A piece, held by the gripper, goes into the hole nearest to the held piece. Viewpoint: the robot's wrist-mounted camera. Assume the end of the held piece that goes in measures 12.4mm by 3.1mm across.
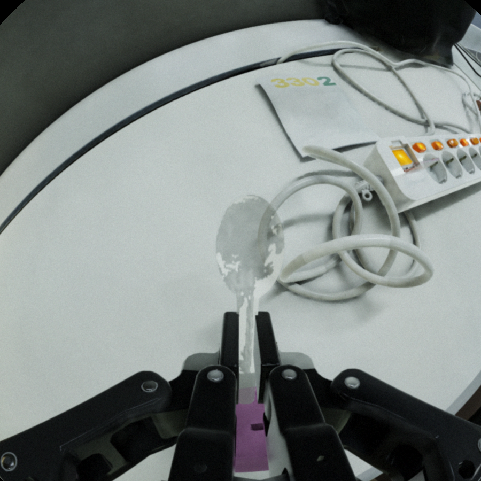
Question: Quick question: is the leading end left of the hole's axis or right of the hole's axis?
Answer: left

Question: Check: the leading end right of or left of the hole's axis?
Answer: left

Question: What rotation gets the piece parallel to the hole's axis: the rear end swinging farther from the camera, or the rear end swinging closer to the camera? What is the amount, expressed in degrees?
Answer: farther, 4°

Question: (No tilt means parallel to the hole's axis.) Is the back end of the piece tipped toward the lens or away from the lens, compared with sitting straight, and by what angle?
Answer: Toward the lens, 4°

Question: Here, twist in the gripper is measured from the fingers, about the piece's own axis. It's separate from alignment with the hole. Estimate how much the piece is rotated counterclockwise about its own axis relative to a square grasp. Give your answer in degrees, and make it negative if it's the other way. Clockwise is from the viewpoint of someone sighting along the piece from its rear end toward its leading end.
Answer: -8

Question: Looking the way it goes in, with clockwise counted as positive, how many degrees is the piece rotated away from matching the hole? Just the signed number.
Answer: +7

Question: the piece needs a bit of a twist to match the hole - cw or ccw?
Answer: ccw

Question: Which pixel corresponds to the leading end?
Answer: [243, 402]

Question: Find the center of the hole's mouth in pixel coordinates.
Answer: [261, 426]

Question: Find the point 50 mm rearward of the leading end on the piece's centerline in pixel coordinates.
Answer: [246, 344]

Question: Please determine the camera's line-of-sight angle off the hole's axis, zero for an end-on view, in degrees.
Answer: 30°

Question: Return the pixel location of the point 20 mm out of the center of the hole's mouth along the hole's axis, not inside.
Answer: [256, 413]

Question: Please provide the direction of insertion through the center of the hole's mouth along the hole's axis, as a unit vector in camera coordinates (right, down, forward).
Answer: [0.20, 0.93, 0.29]

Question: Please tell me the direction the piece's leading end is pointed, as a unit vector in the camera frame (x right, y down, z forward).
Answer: [-0.03, 0.95, 0.30]

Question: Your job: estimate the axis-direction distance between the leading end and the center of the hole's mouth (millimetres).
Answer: 35 mm

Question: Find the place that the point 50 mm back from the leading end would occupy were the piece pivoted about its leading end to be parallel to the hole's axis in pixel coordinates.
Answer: [222, 345]

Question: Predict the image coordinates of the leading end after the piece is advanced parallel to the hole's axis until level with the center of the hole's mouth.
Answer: [253, 427]

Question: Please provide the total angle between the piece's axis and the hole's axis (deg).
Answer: 13°
